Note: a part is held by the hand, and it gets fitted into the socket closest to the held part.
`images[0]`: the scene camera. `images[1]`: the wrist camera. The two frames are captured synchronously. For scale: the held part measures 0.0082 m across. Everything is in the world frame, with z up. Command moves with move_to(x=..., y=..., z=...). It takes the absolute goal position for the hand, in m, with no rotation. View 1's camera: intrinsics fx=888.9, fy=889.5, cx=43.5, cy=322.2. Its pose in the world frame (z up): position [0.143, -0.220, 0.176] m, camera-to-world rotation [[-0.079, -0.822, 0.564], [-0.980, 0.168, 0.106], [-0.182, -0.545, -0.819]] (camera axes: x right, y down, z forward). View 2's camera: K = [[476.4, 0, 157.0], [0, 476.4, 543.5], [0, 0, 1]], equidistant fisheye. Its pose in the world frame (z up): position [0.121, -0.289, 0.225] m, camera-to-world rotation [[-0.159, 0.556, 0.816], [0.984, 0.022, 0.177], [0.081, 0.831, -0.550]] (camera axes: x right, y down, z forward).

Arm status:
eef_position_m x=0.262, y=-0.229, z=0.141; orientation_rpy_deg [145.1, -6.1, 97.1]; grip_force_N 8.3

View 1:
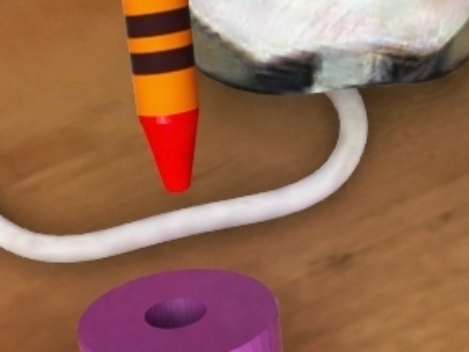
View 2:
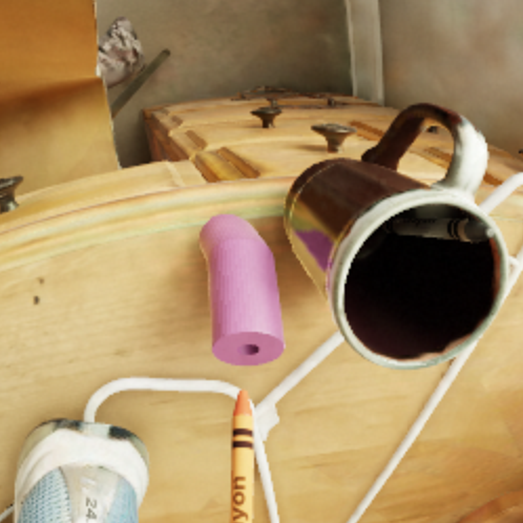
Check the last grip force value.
8.3 N

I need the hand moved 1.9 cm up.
move_to(x=0.262, y=-0.229, z=0.160)
